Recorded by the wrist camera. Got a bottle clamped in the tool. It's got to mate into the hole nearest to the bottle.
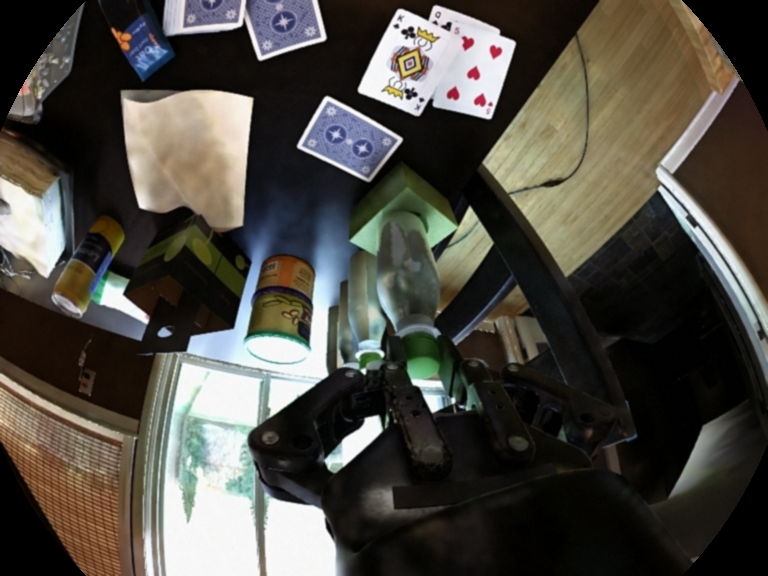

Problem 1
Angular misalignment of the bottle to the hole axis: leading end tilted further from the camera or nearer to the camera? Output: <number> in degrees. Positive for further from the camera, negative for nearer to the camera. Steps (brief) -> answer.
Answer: If it were straight, the bottle would be seen about 42° from end-on
It's seen about 28° from end-on
Its rear end leans 42 - 28 = 14° nearer to the camera, so its leading end points further from the camera
Answer: 14
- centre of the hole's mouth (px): (404, 229)
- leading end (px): (400, 233)
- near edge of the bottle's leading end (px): (396, 211)
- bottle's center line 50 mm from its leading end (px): (405, 260)
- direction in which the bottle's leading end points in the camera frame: [-0.02, -0.62, 0.78]
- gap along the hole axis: 7.5 mm
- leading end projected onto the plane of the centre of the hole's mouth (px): (400, 228)
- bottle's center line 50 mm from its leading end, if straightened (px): (406, 270)
